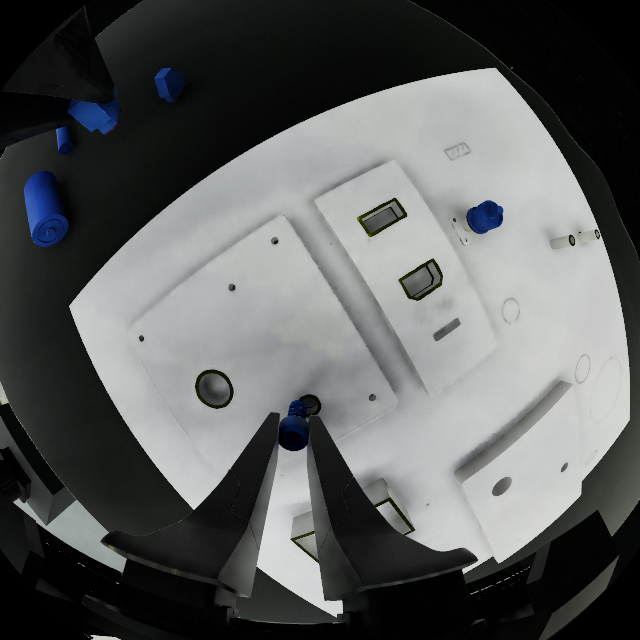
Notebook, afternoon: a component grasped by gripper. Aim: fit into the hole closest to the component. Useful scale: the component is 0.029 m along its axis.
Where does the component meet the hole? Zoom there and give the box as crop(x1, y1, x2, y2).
crop(260, 360, 360, 460)
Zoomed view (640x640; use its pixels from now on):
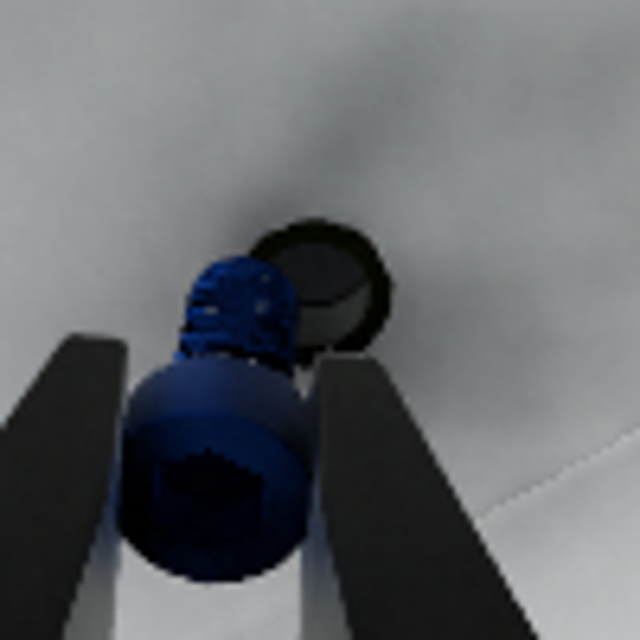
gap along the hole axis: 4.5 mm
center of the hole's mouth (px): (312, 296)
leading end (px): (244, 302)

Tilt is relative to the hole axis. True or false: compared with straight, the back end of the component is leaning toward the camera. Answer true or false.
false

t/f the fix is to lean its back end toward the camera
true
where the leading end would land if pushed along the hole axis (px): (248, 280)

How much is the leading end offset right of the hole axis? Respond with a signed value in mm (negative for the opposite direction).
-5.1

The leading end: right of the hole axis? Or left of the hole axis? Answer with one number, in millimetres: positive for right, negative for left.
-5.1
